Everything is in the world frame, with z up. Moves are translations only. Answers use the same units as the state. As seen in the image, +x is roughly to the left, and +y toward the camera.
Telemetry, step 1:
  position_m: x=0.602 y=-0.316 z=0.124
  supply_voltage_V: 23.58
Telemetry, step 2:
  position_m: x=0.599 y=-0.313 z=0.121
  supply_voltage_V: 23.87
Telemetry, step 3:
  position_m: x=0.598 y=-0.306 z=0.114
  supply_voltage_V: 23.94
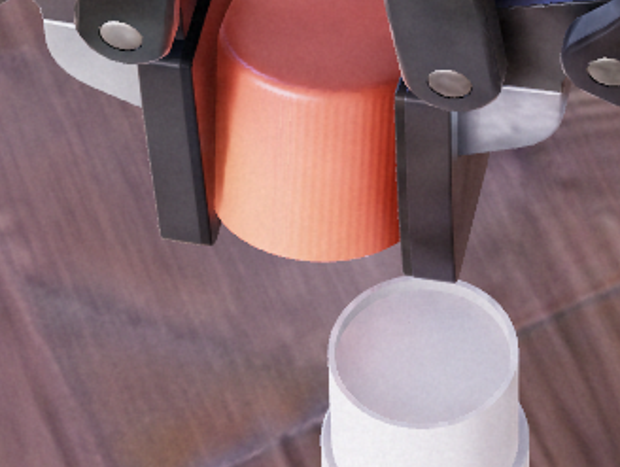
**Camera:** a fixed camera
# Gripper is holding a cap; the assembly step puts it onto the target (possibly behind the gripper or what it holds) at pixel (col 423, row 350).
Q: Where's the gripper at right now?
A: x=0.598 y=-0.306 z=0.114
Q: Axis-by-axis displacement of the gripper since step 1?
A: x=-0.004 y=0.010 z=-0.010
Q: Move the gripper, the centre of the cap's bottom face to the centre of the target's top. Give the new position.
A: x=0.586 y=-0.293 z=0.098
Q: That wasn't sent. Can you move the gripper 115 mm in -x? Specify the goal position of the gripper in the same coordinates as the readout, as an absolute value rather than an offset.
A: x=0.483 y=-0.306 z=0.114
